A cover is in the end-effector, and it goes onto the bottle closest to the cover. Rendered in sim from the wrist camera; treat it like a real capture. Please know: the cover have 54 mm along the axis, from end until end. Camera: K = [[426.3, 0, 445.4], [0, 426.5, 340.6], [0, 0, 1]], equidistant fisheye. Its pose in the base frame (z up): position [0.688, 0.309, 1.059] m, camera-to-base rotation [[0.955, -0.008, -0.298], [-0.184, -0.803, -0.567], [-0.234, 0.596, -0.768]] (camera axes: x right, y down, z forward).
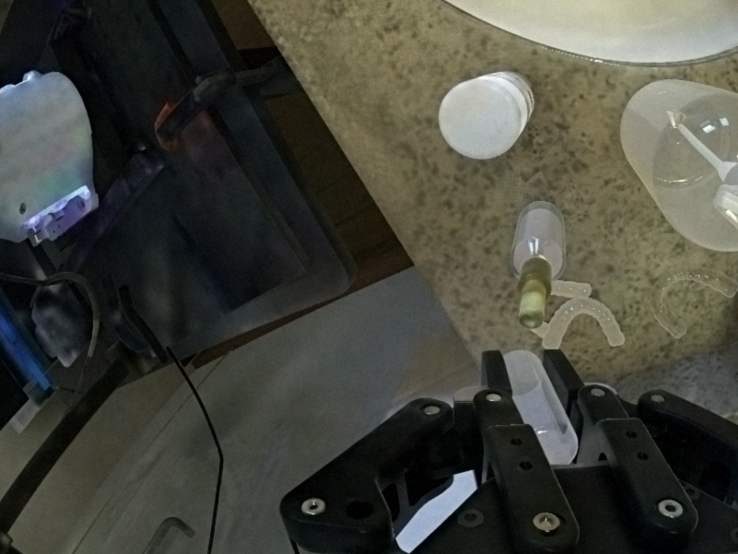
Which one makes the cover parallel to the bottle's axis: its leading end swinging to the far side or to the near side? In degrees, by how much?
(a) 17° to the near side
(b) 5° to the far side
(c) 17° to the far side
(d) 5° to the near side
a
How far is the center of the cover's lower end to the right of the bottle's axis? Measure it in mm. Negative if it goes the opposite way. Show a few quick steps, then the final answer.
Leading end at [518, 373], bottle at [531, 319]
Gap along the axis ≈ 34.4 mm
Pushed straight on, it lands at [525, 326]
Its miss has a component of 4.7 px left
Scale that way ≈ 2.1 px/mm
Offset = 4.7 / 2.1 = 2.2 mm
So: -2.2
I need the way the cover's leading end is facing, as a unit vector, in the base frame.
[-0.29, -0.23, -0.93]
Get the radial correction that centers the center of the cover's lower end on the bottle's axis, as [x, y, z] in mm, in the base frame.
[3.0, 3.6, 0.0]
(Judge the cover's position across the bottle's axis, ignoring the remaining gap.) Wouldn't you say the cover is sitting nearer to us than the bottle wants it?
No
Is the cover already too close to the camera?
No
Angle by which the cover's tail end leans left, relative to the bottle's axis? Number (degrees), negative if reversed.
-14
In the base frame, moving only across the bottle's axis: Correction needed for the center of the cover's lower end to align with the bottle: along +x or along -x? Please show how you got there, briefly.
Move right ≈ 2.3 mm, along [0.98, -0.19, 0.00]
Move to the far side ≈ -4.1 mm, along [-0.19, -0.98, 0.00]
x: 2.3 × 0.98 + -4.1 × -0.19 = 3.0 mm
So: +x
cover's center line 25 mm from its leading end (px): [529, 403]
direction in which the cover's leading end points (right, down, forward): [-0.02, -0.37, 0.93]
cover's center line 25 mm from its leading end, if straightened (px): [510, 417]
